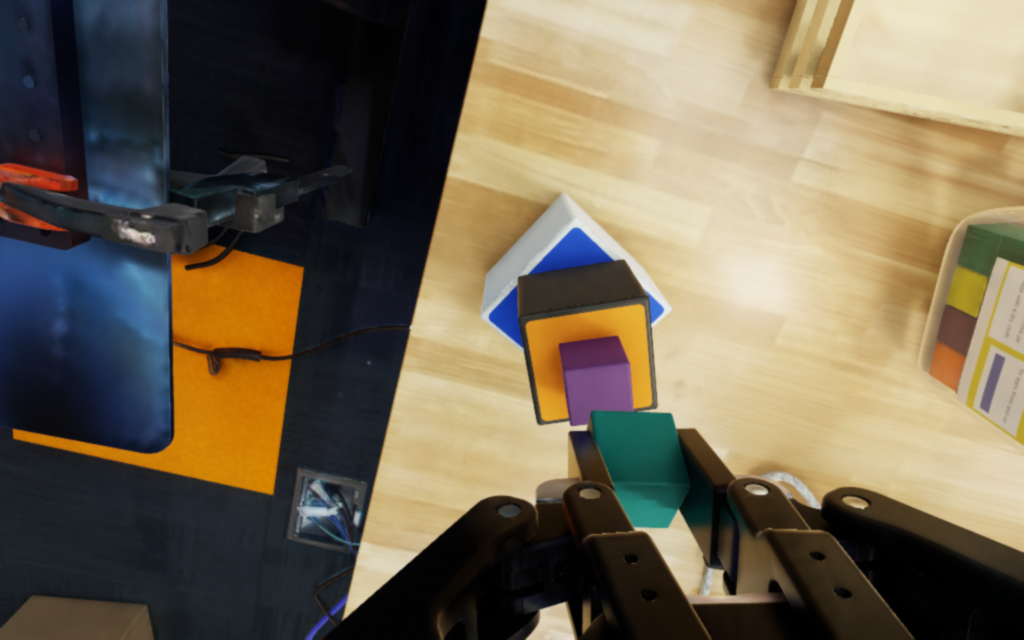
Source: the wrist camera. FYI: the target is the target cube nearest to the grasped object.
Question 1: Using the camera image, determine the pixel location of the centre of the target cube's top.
[599, 396]
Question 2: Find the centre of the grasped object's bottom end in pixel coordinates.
[623, 434]
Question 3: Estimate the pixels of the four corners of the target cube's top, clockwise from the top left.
[562, 371], [630, 362], [635, 419], [570, 428]
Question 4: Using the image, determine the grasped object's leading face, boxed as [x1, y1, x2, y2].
[579, 408, 672, 457]
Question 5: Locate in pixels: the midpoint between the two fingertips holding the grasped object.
[631, 459]
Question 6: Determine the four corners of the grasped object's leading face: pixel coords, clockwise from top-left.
[590, 408], [672, 411], [653, 457], [579, 455]
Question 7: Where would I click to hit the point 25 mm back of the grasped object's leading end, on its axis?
[636, 507]
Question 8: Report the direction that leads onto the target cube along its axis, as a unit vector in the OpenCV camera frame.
[0.00, -0.39, 0.92]
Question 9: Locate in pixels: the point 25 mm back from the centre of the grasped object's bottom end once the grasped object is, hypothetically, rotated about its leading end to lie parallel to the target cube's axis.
[640, 486]
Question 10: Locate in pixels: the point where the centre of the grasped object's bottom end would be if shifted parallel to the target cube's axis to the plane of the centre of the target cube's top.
[607, 382]
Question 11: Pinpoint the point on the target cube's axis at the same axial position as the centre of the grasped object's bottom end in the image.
[614, 449]
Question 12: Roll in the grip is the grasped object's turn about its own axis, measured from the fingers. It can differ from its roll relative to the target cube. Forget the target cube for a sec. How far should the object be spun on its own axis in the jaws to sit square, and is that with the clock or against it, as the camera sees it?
5 degrees against the clock
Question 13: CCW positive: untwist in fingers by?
+5°
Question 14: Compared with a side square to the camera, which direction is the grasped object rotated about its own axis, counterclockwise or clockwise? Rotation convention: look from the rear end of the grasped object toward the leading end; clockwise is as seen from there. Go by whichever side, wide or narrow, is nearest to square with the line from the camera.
clockwise
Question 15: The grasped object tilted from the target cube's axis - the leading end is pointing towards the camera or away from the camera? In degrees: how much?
towards, 19°
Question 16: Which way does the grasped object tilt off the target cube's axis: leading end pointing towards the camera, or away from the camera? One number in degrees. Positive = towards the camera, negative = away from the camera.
19
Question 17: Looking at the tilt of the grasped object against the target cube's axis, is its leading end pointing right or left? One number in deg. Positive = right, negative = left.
6
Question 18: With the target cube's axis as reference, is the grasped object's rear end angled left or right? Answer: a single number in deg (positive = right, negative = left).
-6
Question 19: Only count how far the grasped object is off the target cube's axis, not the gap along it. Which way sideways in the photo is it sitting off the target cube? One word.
right
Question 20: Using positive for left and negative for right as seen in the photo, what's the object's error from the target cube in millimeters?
-4 mm
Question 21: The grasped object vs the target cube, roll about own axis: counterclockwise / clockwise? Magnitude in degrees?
clockwise, 12°
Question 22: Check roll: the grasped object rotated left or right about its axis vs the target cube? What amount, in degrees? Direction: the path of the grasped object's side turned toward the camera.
right, 12°
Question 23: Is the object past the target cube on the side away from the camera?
No
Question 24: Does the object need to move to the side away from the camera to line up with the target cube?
Yes
